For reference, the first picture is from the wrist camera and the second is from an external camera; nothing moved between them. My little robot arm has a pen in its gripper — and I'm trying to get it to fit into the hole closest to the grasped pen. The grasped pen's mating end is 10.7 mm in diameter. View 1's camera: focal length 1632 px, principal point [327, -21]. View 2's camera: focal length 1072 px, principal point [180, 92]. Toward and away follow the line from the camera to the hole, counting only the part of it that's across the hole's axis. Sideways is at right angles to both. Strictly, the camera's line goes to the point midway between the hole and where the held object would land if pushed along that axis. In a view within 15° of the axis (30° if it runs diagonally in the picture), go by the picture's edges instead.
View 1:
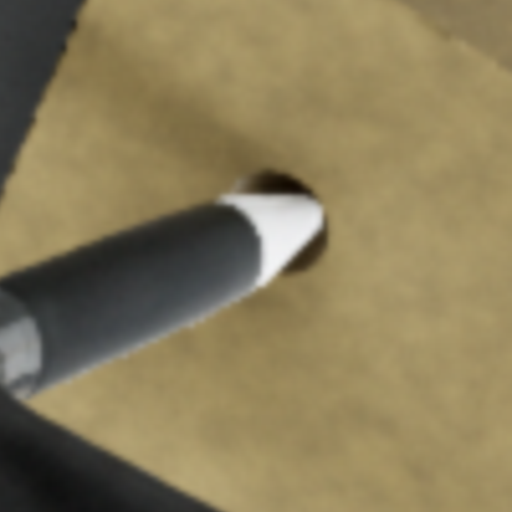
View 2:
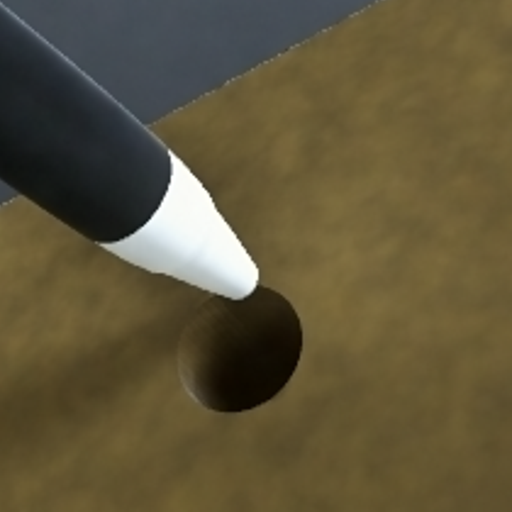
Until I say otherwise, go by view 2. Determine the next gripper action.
Tilt the pen's rear end 8° right and 9° closer to the camera, pivoting on its leading end. Move the pen 4.4 mm left and 3.6 mm closer to the camera. Then slide it straight in.
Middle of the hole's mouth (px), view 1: [276, 222]
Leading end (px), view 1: [308, 213]
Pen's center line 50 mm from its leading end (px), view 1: [24, 332]
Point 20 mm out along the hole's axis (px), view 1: [199, 299]
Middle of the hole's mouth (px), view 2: [238, 346]
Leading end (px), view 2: [242, 282]
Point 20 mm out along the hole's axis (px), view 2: [147, 249]
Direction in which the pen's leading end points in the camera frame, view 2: [0.59, 0.54, 0.60]
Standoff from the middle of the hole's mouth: 2.2 mm
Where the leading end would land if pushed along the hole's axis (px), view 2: [251, 291]
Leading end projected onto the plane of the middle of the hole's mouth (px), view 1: [315, 206]

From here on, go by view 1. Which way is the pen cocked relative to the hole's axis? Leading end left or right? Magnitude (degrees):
Right, 12°

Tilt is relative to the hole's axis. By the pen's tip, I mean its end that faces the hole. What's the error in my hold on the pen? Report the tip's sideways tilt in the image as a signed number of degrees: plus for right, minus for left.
12°
